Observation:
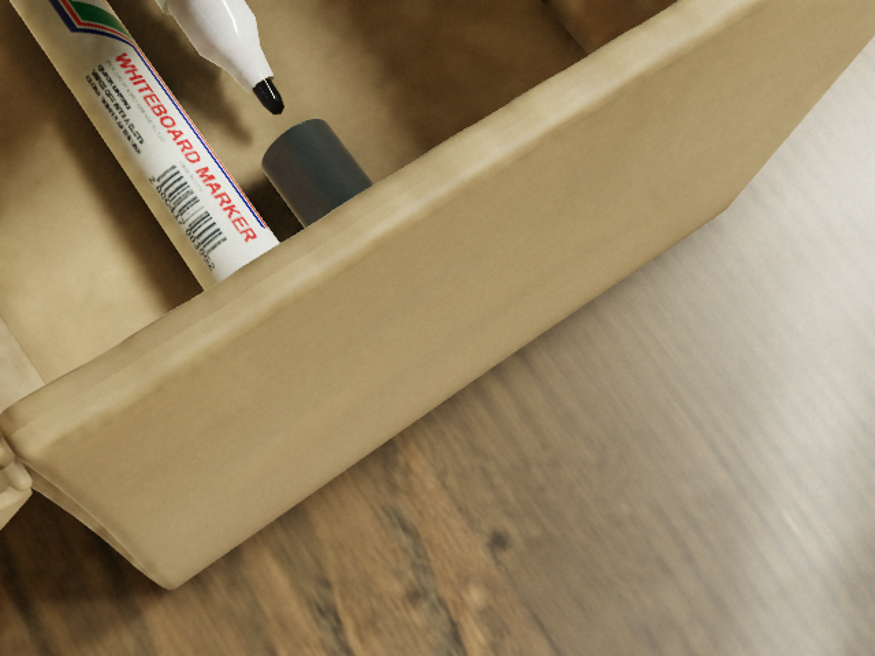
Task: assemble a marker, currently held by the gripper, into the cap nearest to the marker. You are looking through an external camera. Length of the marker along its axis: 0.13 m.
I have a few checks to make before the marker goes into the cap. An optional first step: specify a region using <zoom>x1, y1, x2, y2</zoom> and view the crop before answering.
<zoom>140, 0, 380, 240</zoom>
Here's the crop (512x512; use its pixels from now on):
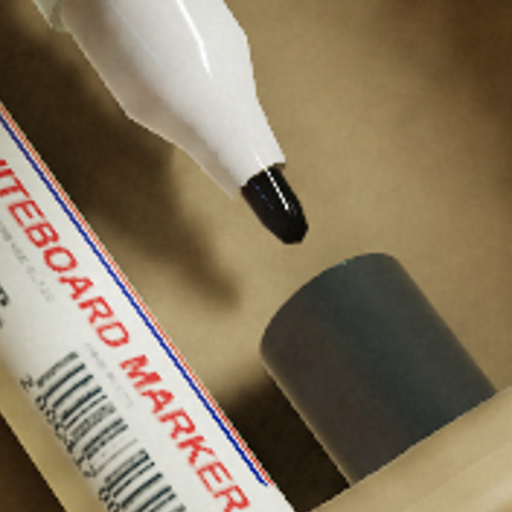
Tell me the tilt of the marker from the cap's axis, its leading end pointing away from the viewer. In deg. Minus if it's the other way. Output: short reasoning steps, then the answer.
Leading end at (301, 242)
20 mm back along its center line: (171, 53)
If it were straight, that would be at (178, 78)
The difference has a component of 31.1 px toward the viewer
At about 6.14 px/mm, that's 31.1 / 6.14 = 5.1 mm
Its tail end leans asin(5.1 / 20) = 15° that way, so its leading end points away from the viewer
Answer: 15
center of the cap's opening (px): (330, 312)
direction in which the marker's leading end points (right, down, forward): [0.57, 0.82, 0.04]
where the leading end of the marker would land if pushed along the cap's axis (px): (343, 298)
